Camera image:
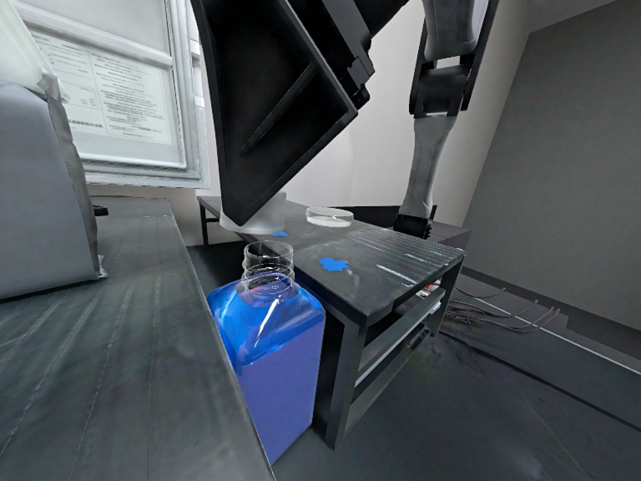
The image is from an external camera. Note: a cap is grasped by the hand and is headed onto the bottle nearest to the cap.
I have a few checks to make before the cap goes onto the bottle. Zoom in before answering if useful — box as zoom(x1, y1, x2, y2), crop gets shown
zoom(180, 160, 350, 330)
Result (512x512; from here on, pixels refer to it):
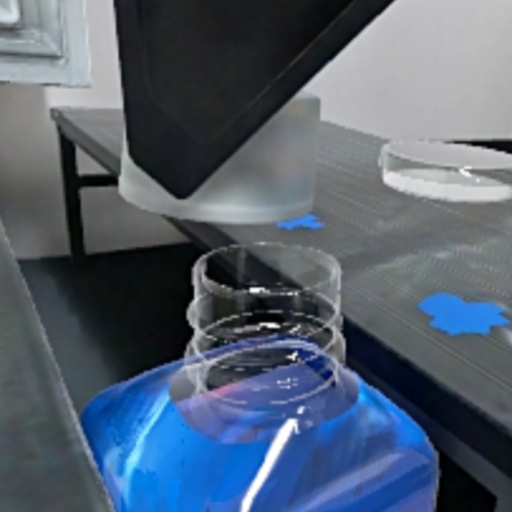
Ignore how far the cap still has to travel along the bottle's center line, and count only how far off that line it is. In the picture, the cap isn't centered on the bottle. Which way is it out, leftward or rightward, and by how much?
Leftward, 10.5 mm
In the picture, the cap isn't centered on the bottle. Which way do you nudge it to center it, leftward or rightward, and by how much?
Rightward, 10.5 mm
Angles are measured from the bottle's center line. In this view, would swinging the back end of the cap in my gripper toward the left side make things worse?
No
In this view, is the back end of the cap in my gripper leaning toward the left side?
No
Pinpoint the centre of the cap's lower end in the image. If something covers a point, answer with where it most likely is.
[221, 197]
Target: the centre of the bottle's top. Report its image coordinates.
[268, 264]
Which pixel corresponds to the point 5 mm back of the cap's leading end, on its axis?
[223, 176]
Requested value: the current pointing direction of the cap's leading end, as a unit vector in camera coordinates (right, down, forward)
[-0.18, 0.94, 0.28]
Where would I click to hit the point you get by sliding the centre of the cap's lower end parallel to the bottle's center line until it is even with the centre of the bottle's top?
[222, 261]
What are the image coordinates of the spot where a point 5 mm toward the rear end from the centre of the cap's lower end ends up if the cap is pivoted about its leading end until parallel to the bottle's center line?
[221, 176]
